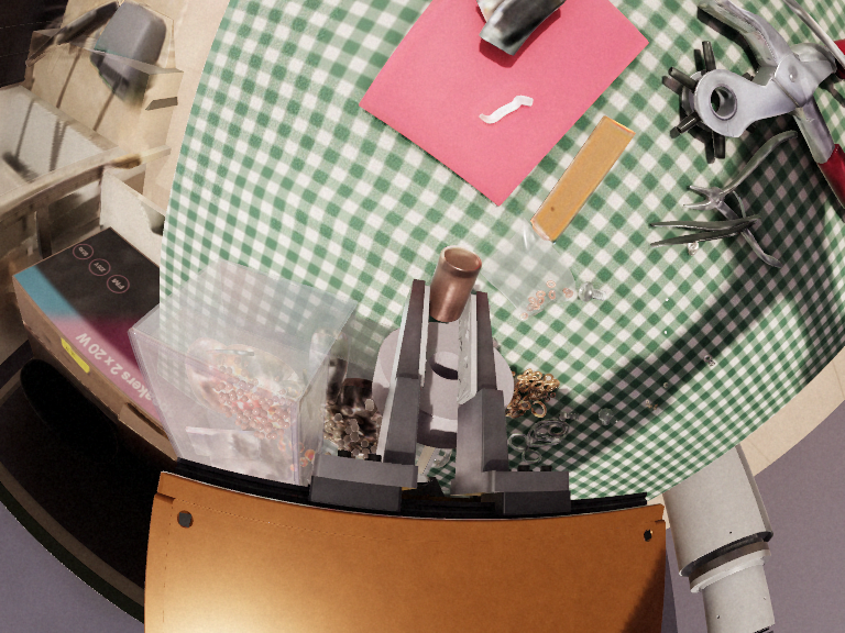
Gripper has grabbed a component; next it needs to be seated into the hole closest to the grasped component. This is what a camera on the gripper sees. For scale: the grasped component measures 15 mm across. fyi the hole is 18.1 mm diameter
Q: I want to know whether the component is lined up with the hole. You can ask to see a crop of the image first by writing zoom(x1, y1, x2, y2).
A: zoom(300, 240, 490, 430)
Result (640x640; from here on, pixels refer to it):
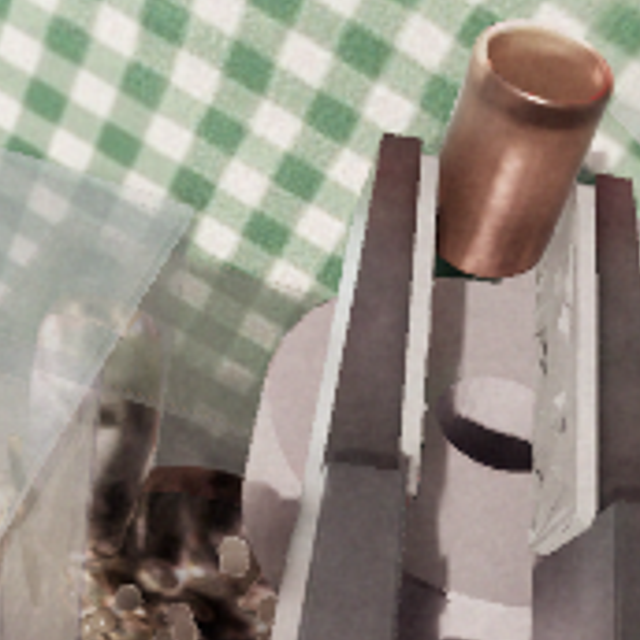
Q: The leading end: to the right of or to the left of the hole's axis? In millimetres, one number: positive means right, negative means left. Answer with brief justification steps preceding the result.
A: Leading end at (480, 235), hole at (502, 423)
Gap along the axis ≈ 29.8 mm
Pushed straight in, it lands at (419, 419)
Its miss has a component of 79.3 px left
Scale that way ≈ 7.64 px/mm
Offset = 79.3 / 7.64 = 10.4 mm
Final answer: -10.4
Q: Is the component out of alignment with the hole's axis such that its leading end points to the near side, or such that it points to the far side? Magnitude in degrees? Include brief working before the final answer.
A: Leading end at (480, 235)
20 mm back along its center line: (530, 103)
If it were straight, that would be at (530, 86)
The difference has a component of 13.0 px to the near side
At about 4.07 px/mm, that's 13.0 / 4.07 = 3.2 mm
Its back end leans asin(3.2 / 20) = 9° that way, so its leading end points to the far side
Final answer: 9° to the far side
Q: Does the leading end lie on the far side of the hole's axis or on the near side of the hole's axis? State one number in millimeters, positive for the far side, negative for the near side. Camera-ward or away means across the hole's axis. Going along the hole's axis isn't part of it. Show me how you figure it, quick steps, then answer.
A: Leading end at (480, 235), hole at (502, 423)
Gap along the axis ≈ 29.8 mm
Pushed straight in, it lands at (419, 419)
Its miss has a component of 25.0 px to the near side
Scale that way ≈ 4.99 px/mm
Offset = 25.0 / 4.99 = 5.0 mm
Final answer: -5.0
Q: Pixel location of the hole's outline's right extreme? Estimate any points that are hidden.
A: (567, 446)
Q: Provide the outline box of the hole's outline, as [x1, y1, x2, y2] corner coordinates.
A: [435, 376, 567, 472]
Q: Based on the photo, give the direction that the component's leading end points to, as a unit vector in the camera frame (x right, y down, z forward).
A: [-0.22, 0.69, 0.69]
